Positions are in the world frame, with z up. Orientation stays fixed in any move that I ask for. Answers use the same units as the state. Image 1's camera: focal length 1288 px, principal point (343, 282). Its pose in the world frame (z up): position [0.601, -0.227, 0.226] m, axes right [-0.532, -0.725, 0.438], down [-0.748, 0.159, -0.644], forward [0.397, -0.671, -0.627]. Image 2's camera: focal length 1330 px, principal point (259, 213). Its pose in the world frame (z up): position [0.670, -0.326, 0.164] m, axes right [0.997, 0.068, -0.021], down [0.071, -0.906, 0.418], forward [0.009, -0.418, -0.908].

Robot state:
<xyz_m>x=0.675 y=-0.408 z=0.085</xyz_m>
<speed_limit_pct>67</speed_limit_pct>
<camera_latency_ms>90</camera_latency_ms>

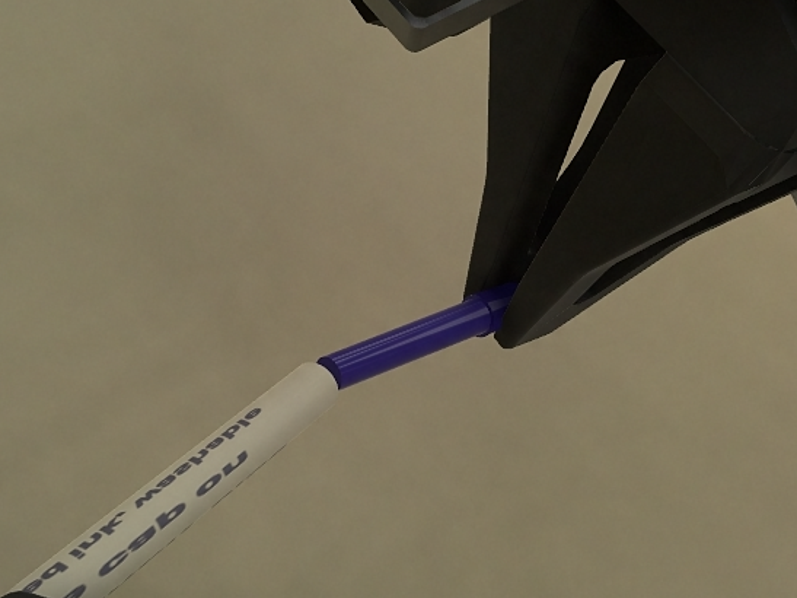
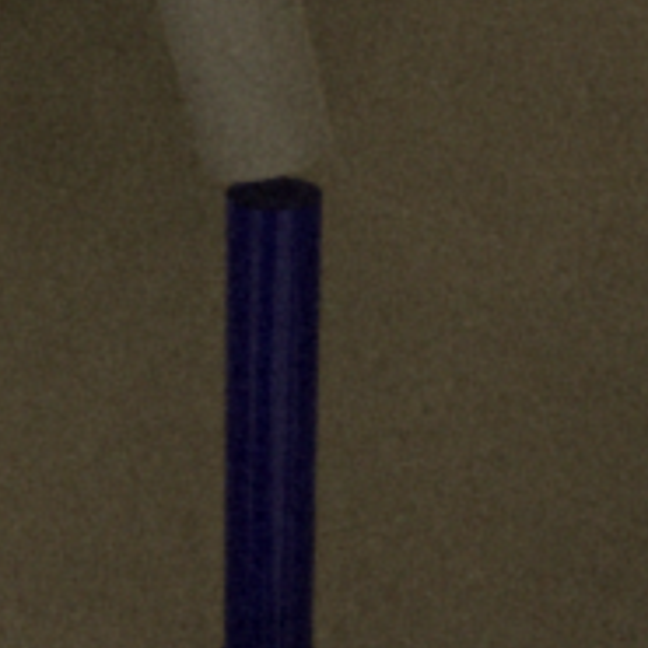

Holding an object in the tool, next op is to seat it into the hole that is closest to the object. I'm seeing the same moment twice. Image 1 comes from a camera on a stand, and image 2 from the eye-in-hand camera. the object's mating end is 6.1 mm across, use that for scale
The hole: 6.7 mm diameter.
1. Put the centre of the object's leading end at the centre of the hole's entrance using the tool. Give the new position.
x=0.675 y=-0.406 z=0.083
